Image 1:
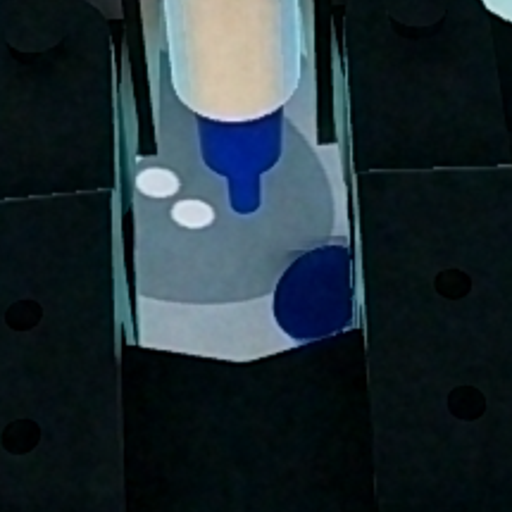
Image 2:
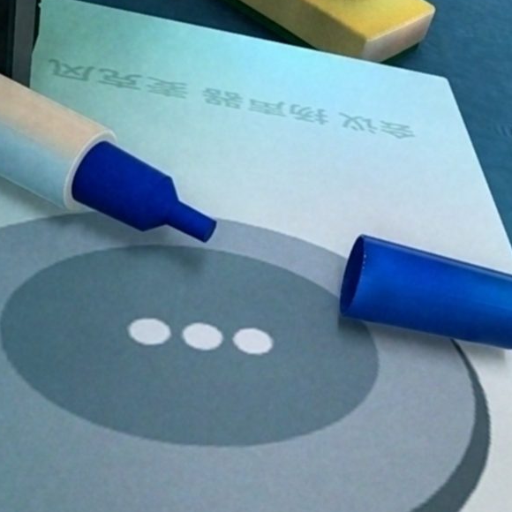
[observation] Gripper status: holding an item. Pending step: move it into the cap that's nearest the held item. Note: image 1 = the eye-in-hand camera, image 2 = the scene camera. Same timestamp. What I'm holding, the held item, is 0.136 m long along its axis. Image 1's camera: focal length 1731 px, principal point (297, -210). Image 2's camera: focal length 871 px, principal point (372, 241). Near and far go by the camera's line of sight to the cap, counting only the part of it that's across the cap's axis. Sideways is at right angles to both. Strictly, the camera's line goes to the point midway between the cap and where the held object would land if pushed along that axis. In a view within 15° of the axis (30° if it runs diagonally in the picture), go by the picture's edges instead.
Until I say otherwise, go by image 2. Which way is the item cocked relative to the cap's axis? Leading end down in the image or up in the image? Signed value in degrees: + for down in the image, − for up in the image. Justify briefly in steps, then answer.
Leading end at (210, 231)
30 mm back along its center line: (50, 149)
If it were straight, that would be at (15, 185)
The difference has a component of 44.3 px up in the image
At about 6.33 px/mm, that's 44.3 / 6.33 = 7.0 mm
Its back end leans asin(7.0 / 30) = 13° that way, so its leading end points down in the image
So: +13
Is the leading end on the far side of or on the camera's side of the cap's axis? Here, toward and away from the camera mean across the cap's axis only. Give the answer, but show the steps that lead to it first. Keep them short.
Image 2: leading end at (210, 231), cap at (351, 274)
Image 1: leading end at (245, 200), cap at (320, 291)
Let g be the gap along the axis, d the offset away from image 2's camera, and s the offset downward in image 2
s ≈ -1.5 mm
In image 2 it looks 23.6 mm out along the axis: 0.98 g + 0.19 d = 23.6
In image 1 it looks -0.9 mm across the axis (right is positive): 0.96 d - 0.28 s = -0.9
Solving: g = 24.3 mm, d = -1.4 mm
So: Camera's side
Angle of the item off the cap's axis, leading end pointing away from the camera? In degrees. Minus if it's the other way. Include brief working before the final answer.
If it were straight, the item would be seen about 88° from end-on
It's seen about 106° from end-on
Its back end leans 106 - 88 = 18° away from the camera, so its leading end points towards the camera
So: -18
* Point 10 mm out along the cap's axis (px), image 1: (290, 250)
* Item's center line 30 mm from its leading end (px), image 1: (233, 26)
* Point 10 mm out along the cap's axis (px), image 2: (293, 261)
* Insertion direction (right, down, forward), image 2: [0.95, 0.23, 0.21]
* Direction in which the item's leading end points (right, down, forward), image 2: [0.89, 0.45, -0.11]
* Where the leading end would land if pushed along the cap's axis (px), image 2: (355, 266)
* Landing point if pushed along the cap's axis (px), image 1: (322, 304)
